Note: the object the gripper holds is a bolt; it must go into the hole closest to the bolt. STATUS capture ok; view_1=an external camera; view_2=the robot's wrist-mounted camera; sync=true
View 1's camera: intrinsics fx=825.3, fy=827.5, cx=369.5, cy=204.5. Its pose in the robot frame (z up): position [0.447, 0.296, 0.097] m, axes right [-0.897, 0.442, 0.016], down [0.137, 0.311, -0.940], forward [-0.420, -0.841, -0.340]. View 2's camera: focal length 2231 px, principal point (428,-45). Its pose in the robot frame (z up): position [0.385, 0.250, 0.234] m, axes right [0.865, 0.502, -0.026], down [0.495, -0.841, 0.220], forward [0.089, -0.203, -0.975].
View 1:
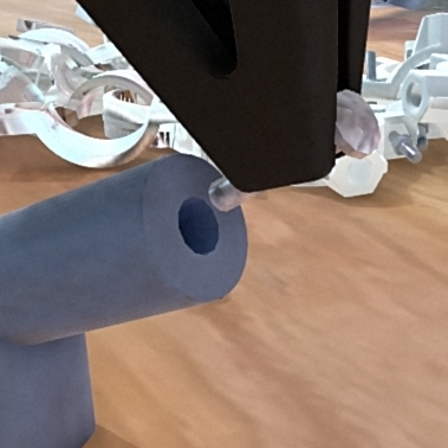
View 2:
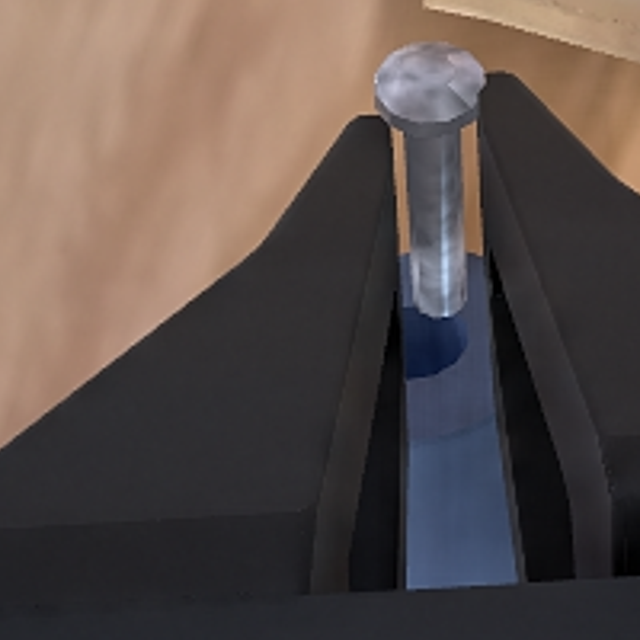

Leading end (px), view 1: (221,196)
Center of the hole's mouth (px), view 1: (199,225)
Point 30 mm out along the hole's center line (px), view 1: (368,174)
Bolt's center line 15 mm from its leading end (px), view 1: (293,157)
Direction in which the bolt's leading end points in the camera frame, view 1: [-0.73, 0.33, 0.60]
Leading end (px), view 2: (439,295)
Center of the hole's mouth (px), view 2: (418,340)
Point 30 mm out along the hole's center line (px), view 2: (354,78)
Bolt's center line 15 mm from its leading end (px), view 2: (434,180)
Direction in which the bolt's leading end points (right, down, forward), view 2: [0.03, 0.71, 0.70]
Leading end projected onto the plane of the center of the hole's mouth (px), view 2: (456,365)
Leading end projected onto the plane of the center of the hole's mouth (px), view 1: (177,210)

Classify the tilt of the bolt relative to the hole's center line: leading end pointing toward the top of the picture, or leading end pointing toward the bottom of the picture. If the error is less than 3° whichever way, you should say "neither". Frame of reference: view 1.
Down

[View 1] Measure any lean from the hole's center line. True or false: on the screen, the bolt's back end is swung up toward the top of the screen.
True

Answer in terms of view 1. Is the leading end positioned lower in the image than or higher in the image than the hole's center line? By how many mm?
3 mm higher

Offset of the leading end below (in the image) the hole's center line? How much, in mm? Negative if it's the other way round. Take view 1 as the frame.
-3

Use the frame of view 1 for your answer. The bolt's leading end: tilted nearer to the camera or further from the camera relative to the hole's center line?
Further

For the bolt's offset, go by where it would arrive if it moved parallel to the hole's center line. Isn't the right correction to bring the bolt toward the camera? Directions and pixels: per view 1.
No

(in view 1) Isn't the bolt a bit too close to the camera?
Yes

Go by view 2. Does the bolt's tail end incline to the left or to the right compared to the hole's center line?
Right

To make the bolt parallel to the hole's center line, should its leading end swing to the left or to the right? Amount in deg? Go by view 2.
6° right
